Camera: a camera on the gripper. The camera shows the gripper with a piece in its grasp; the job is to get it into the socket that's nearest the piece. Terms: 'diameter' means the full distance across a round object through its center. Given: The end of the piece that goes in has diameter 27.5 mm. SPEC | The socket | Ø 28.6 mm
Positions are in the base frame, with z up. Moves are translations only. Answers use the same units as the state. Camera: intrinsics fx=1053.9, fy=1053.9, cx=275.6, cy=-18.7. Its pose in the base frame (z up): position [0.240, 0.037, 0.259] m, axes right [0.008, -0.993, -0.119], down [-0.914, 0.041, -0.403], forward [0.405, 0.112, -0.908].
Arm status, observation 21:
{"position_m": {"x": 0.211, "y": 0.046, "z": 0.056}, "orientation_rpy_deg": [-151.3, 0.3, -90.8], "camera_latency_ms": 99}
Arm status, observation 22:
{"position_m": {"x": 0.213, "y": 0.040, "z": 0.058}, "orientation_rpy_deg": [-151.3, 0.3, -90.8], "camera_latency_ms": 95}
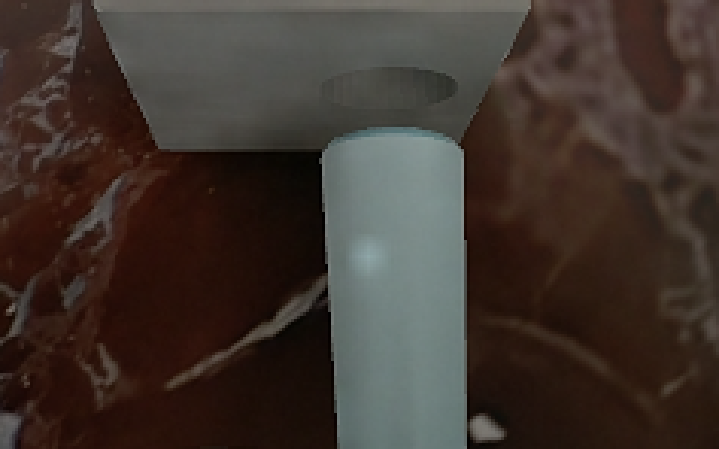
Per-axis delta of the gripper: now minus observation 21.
{"x": 0.002, "y": -0.006, "z": 0.002}
